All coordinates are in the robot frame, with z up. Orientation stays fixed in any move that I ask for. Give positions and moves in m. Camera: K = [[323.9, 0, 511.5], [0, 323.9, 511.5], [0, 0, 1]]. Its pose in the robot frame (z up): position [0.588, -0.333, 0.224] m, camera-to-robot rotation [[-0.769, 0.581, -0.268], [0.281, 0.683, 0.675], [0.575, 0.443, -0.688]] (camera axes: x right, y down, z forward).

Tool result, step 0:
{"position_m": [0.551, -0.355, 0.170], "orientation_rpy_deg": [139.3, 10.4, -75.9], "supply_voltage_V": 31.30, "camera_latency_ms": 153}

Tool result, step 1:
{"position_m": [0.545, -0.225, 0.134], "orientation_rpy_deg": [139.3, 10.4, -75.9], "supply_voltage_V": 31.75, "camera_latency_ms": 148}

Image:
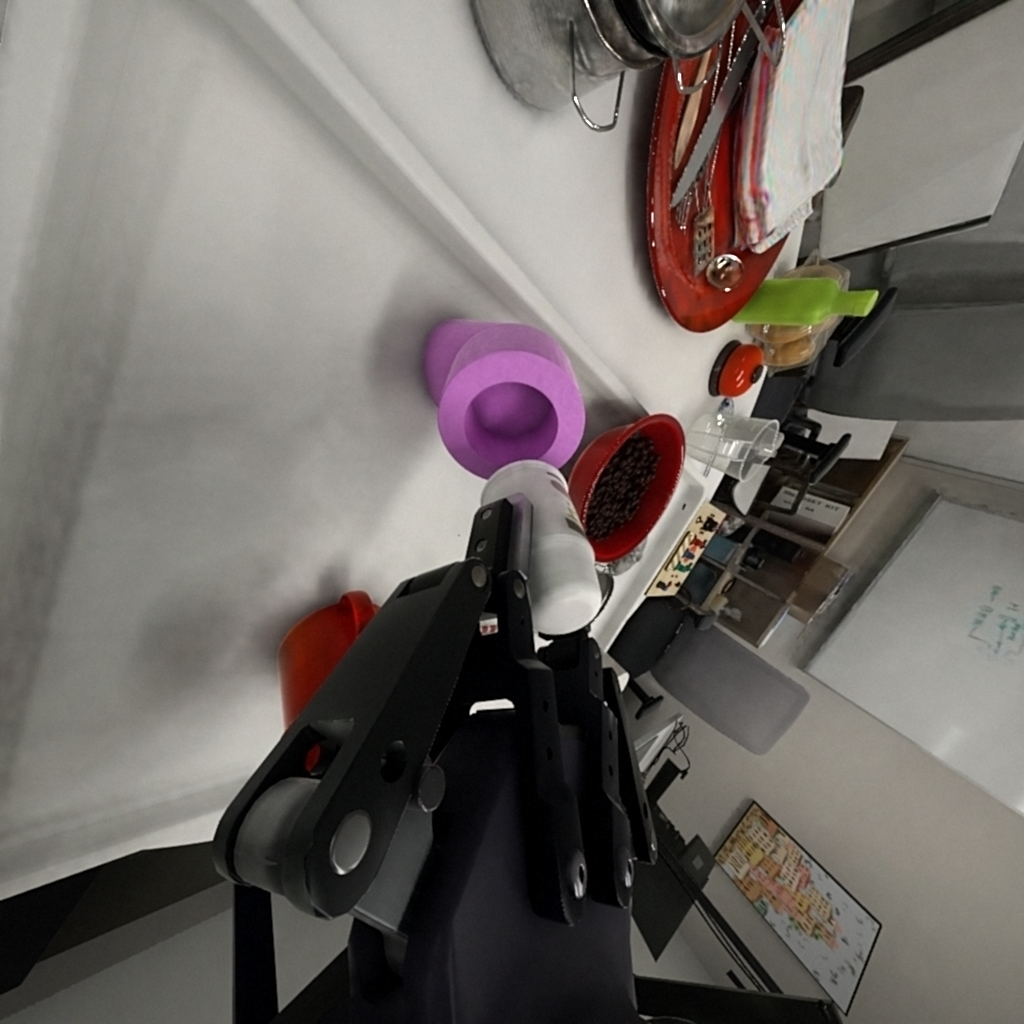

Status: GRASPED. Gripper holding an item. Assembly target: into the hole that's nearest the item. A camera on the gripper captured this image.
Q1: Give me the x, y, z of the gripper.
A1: [0.545, -0.225, 0.134]

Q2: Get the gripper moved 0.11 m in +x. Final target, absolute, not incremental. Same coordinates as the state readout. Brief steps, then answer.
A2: Now at [0.545, -0.225, 0.134]
Move by [0.110, 0.000, 0.000]
x: 0.545 + 0.110 = 0.655
y: -0.225 + 0.000 = -0.225
z: 0.134 + 0.000 = 0.134
Answer: [0.655, -0.225, 0.134]

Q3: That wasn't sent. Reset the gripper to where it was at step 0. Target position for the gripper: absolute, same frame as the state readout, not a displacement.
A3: [0.551, -0.355, 0.170]
